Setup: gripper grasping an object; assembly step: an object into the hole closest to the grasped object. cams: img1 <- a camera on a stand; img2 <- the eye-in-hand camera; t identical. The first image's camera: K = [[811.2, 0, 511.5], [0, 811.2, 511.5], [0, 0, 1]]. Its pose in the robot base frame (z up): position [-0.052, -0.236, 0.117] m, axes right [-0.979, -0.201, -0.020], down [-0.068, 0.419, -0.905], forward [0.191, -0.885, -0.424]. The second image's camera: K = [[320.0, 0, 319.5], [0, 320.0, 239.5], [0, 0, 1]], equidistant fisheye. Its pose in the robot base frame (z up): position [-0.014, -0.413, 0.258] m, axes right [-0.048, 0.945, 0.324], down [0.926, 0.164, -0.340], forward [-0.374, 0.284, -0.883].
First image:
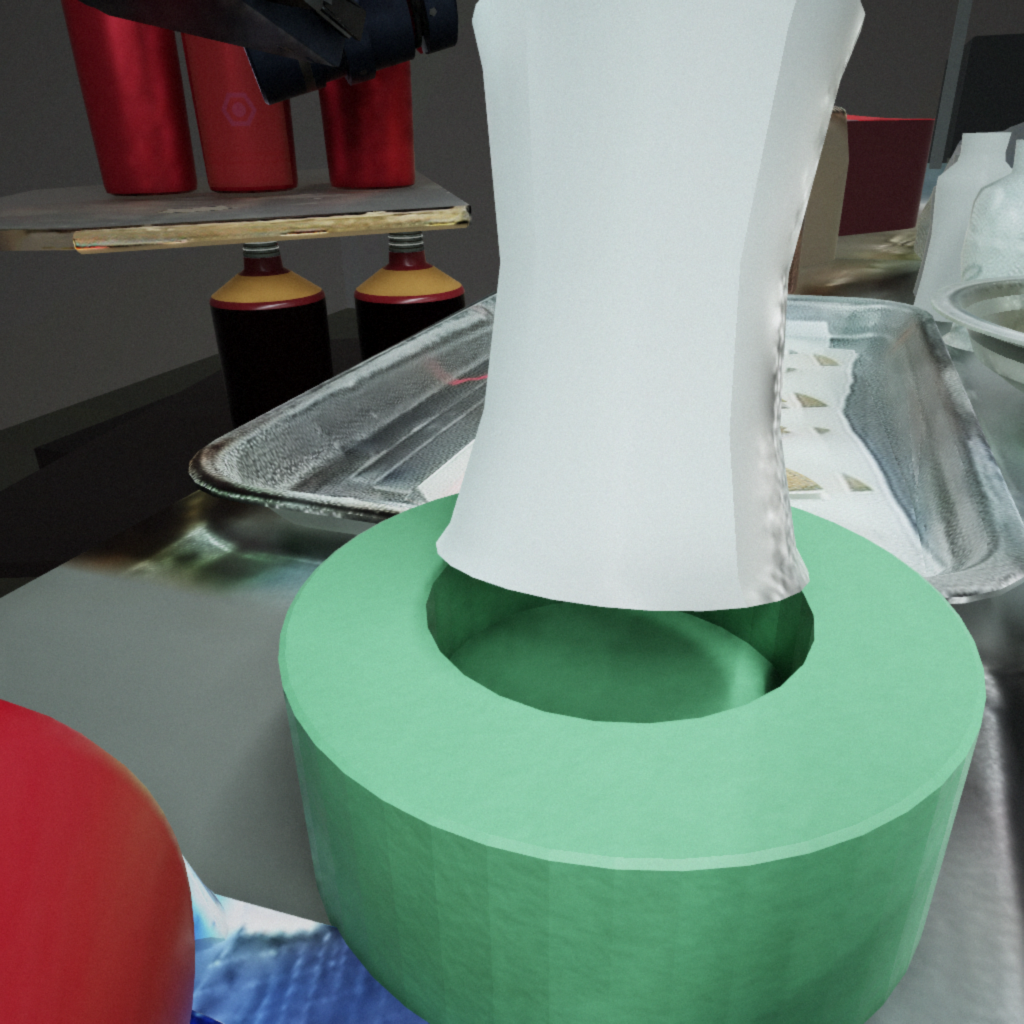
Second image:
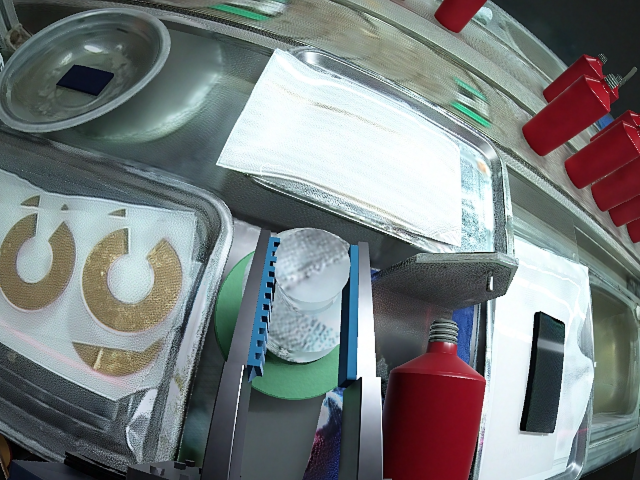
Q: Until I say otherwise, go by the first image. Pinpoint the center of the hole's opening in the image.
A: (615, 598)
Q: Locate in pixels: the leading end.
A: (617, 551)
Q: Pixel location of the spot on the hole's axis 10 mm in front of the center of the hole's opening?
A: (617, 547)
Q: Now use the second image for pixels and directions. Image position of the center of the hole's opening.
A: (297, 318)
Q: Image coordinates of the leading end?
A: (300, 316)
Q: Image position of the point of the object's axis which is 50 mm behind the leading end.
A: (303, 301)
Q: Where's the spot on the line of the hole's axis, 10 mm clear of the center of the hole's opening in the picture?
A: (301, 316)
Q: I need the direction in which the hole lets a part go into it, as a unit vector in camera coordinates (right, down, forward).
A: [-0.32, 0.34, 0.88]
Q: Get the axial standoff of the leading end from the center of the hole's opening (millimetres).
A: 9.3 mm
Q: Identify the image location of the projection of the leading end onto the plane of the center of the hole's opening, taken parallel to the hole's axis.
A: (296, 318)
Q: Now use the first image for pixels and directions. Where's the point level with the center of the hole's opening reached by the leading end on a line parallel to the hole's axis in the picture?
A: (616, 598)
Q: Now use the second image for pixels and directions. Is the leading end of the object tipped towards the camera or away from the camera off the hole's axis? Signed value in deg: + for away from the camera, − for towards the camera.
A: 11.3
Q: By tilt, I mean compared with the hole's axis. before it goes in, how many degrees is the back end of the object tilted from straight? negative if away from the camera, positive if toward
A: +11.3°
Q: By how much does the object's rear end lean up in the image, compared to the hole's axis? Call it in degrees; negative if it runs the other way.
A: 7.7
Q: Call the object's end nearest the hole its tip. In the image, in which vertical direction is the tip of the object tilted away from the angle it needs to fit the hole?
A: Down
